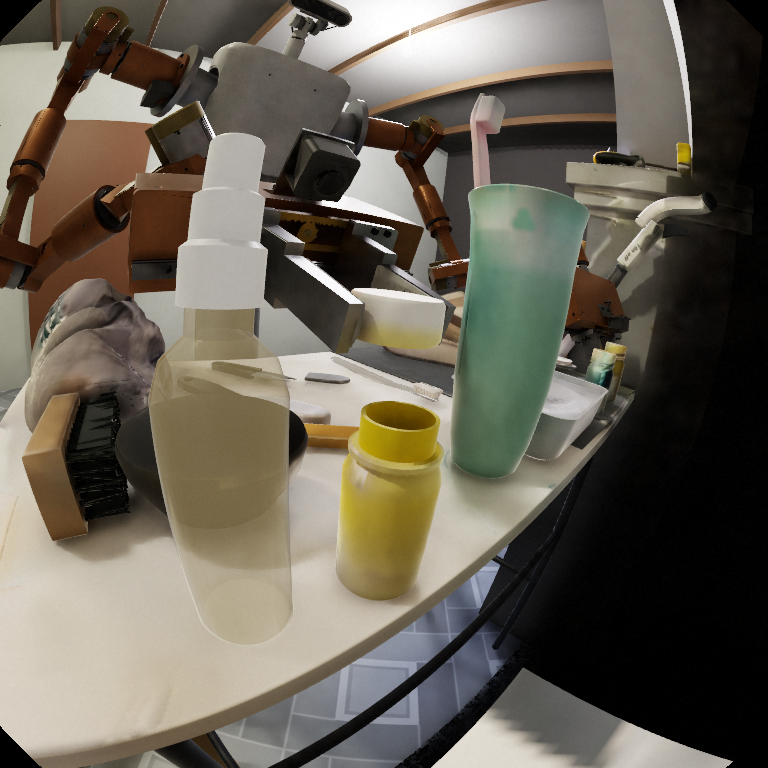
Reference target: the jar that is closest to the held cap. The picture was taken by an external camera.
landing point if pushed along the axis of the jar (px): [383, 405]
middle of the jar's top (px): [401, 414]
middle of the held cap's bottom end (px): [392, 336]

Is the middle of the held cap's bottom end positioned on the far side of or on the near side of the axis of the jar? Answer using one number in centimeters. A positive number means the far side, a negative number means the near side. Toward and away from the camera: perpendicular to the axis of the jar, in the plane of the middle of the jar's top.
0.71

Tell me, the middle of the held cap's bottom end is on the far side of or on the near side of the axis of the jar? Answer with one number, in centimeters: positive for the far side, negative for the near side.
0.71
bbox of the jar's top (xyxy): [361, 400, 440, 431]
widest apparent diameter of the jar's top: 80 px
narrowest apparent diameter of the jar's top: 29 px
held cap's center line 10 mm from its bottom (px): [396, 306]
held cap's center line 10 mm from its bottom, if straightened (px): [396, 306]
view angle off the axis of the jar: 69 degrees
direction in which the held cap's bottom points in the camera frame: [-0.13, 0.94, 0.33]
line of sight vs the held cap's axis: 79 degrees

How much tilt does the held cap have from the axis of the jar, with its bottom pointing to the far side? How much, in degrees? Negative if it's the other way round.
2

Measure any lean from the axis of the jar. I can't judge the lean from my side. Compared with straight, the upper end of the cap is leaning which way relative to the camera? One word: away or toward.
toward
